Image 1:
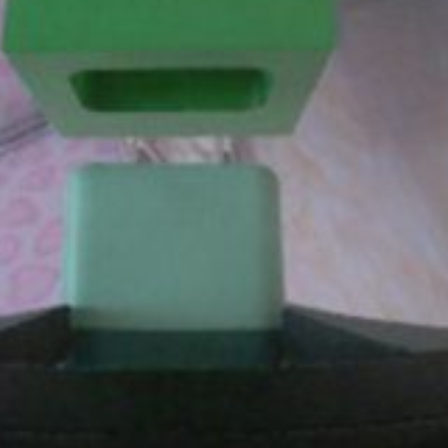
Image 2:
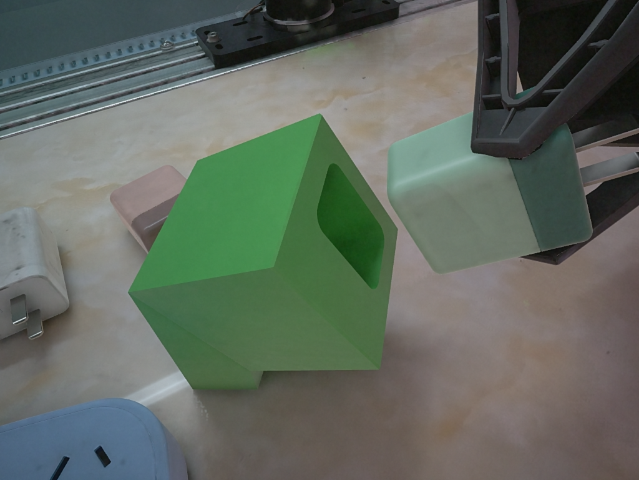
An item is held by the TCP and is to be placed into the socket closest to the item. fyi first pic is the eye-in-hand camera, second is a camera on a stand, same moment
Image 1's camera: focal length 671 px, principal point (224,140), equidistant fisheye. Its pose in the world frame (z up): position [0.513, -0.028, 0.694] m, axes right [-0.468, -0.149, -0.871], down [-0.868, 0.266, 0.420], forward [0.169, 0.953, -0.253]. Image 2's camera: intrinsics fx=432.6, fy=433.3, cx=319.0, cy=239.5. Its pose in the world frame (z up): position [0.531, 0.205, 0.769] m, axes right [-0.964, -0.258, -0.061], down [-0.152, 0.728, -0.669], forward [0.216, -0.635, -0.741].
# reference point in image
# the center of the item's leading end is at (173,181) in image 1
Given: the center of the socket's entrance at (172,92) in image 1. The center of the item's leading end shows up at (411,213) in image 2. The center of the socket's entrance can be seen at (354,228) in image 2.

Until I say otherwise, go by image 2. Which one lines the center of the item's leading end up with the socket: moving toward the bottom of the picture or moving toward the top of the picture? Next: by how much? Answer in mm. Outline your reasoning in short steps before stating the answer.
Leading end at (411,213), socket at (354,228)
Gap along the axis ≈ 19.9 mm
Pushed straight in, it lands at (355,224)
Its miss has a component of 3.1 px toward the top of the picture
Scale that way ≈ 2.96 px/mm
Offset = 3.1 / 2.96 = 1.0 mm
Answer: 1.0 mm down
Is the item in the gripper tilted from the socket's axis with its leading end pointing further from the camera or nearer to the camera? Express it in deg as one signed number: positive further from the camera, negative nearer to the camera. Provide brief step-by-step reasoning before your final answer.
If it were straight, the item would be seen about 71° from end-on
It's seen about 75° from end-on
Its tail end leans 75 - 71 = 4° further from the camera, so its leading end points nearer to the camera
Answer: -4
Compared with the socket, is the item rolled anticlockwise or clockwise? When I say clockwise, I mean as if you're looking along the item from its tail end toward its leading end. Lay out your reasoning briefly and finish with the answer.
Across its leading end, its midline runs from (384,168) to (433,250)
Matched to the socket, that would run from (384,169) to (433,249)
So it's rolled about 2° clockwise
Answer: Clockwise
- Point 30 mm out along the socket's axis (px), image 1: (172,231)
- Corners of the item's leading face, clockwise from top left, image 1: (66,158), (279,159), (262,200), (83,199)
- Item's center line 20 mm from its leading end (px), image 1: (173,278)
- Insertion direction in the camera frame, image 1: [-0.02, -0.96, 0.27]
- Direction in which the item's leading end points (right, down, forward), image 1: [-0.02, -0.92, 0.38]
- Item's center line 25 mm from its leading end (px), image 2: (493,187)
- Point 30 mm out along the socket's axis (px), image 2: (442,210)
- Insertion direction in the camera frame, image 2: [-0.83, 0.17, 0.53]
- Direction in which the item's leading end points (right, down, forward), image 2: [-0.85, 0.27, 0.46]
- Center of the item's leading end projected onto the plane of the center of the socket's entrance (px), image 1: (172,89)
